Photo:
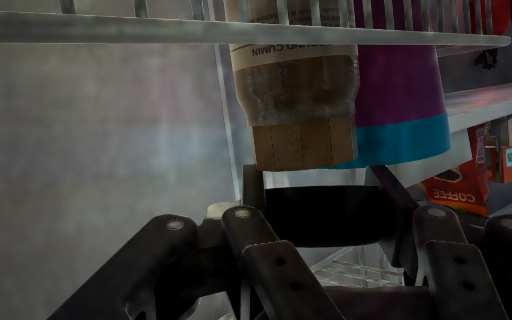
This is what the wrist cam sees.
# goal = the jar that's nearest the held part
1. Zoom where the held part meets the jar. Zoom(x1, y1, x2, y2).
zoom(190, 90, 420, 320)
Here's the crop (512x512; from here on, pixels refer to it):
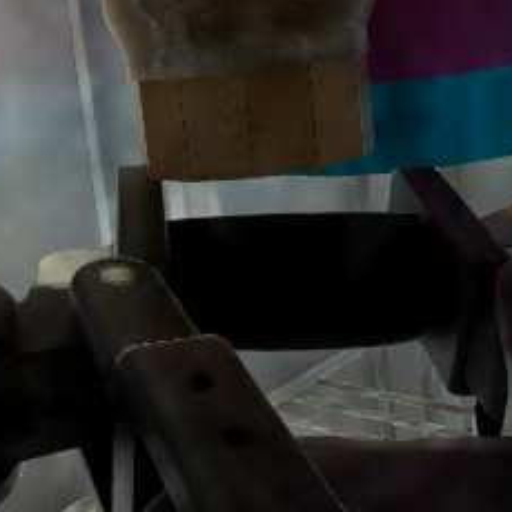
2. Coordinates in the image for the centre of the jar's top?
[258, 161]
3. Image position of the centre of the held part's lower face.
[283, 219]
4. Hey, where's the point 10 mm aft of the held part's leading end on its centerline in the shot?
[285, 280]
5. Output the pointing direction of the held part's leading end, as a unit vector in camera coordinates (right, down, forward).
[-0.03, -0.99, 0.11]
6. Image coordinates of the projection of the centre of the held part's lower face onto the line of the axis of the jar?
[265, 220]
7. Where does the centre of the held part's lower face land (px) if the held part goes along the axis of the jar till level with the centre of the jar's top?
[276, 159]
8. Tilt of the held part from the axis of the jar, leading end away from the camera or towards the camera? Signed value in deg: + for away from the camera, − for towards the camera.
15
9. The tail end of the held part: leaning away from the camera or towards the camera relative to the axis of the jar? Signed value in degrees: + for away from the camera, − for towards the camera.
-15
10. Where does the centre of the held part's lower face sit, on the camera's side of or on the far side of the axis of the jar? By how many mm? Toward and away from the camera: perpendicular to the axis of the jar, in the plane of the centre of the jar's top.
Hard to tell from this view: probably between 5.0 mm to the camera's side and 6.0 mm to the far side. A closer look or another angle would help.
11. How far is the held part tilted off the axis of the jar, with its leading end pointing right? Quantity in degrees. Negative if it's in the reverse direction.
4
